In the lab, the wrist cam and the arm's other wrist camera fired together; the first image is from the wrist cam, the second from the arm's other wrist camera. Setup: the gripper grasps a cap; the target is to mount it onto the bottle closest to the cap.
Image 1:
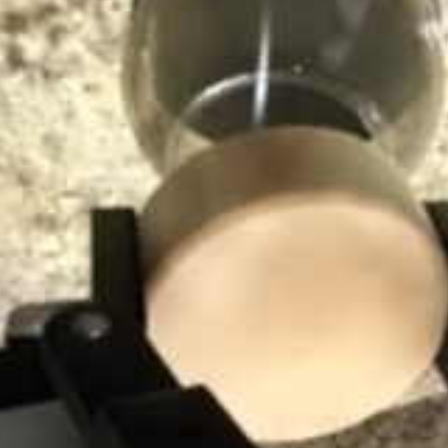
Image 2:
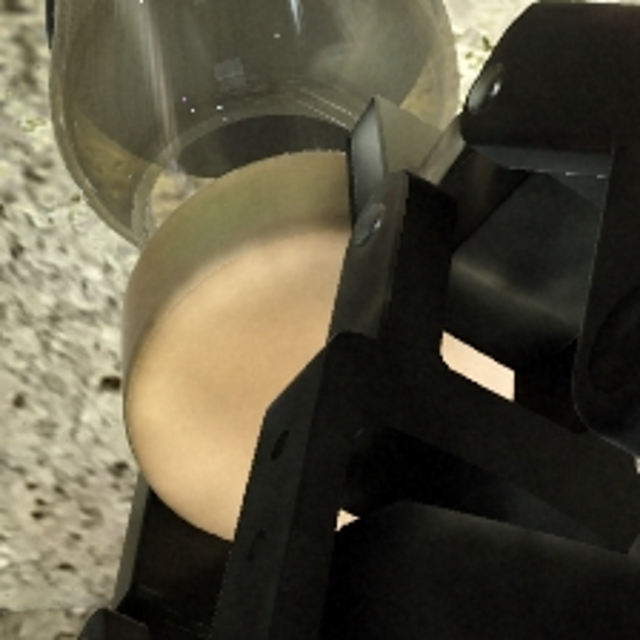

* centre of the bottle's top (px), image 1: (277, 170)
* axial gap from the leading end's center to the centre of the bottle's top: 19.2 mm
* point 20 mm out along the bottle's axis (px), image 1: (272, 241)
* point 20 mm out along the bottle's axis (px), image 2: (287, 315)
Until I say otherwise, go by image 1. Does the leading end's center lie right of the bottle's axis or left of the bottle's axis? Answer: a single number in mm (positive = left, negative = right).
-0.7
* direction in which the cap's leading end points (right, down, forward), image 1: [-0.01, -0.51, 0.86]
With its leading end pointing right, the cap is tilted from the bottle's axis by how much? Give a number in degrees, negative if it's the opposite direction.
-11
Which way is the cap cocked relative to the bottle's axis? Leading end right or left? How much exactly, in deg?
left, 11 degrees
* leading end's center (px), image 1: (276, 250)
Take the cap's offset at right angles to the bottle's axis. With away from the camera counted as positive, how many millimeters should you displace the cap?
-2.6 mm
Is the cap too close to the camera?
No.
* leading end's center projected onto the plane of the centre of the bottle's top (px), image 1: (280, 182)
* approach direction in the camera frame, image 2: [-0.15, -0.67, 0.73]
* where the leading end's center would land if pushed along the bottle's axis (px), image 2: (291, 220)
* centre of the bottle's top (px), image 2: (273, 218)
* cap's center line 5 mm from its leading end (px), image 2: (311, 333)
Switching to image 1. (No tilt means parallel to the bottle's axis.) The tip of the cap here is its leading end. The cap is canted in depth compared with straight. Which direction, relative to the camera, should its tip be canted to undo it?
Toward the camera
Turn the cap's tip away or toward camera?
toward
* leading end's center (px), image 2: (306, 313)
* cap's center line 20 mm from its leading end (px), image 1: (296, 328)
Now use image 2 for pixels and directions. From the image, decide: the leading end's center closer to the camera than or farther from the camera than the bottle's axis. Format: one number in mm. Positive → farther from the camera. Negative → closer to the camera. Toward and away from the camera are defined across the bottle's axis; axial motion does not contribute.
1.0
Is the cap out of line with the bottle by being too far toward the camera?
No
